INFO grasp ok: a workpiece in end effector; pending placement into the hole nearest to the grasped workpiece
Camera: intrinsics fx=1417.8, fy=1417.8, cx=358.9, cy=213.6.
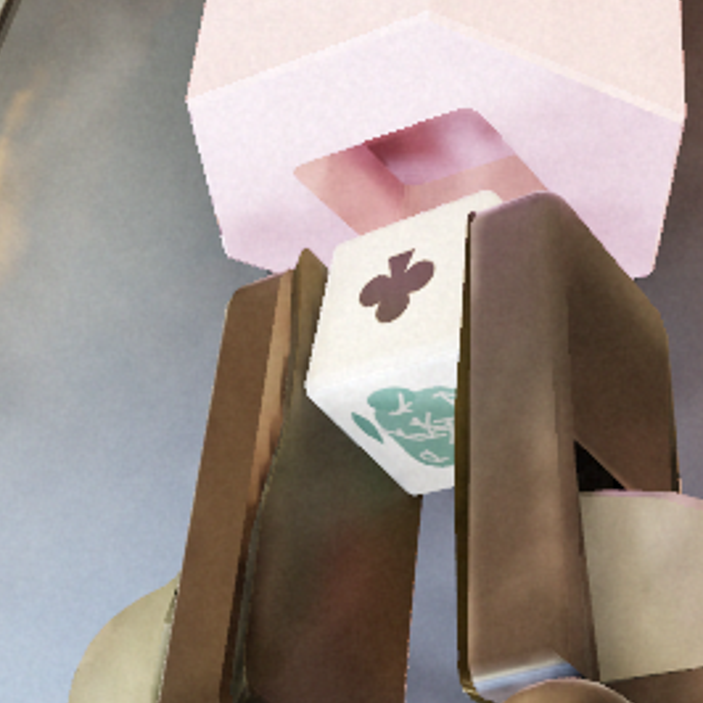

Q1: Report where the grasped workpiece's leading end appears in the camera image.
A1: (460, 271)
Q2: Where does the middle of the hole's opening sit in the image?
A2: (433, 196)
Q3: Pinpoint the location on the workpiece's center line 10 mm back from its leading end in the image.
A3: (446, 366)
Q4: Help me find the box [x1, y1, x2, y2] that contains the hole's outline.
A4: [283, 104, 580, 272]
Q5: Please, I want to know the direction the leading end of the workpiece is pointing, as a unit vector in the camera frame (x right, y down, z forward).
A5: [0.16, -0.72, 0.67]
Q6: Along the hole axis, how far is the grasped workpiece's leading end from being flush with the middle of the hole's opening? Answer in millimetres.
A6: 6.2 mm
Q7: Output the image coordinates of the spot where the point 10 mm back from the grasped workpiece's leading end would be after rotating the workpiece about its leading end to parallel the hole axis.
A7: (454, 377)
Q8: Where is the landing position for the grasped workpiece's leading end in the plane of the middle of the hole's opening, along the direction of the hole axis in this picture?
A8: (463, 210)
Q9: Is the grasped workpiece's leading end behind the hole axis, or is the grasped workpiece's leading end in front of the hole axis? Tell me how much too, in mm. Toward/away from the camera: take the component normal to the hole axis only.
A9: 1.9 mm behind
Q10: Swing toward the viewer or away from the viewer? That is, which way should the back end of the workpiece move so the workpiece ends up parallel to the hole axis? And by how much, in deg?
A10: 9 degrees away
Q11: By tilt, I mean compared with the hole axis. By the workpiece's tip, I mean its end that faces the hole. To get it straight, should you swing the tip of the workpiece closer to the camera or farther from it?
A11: closer
